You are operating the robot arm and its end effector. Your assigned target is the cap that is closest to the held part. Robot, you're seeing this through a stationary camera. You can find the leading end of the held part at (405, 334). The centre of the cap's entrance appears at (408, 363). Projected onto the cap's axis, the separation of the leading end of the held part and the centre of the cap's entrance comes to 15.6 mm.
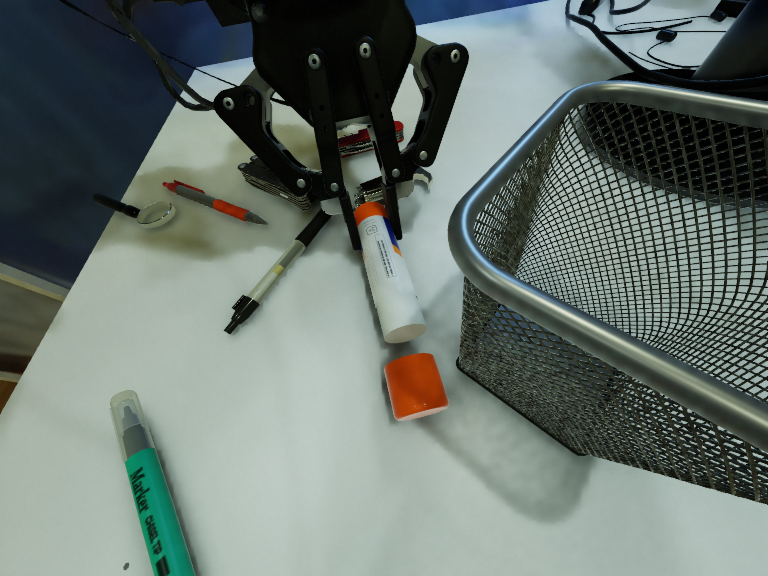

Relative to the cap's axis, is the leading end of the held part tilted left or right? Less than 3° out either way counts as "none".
none

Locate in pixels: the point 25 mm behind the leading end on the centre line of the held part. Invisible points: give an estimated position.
(394, 296)

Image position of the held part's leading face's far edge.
(407, 341)

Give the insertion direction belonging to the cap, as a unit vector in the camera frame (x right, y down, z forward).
[0.21, 0.81, -0.54]

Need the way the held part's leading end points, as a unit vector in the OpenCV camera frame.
[0.23, 0.82, -0.52]

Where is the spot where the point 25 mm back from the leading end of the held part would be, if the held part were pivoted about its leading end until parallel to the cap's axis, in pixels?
(395, 297)

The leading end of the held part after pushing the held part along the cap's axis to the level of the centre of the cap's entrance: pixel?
(413, 361)
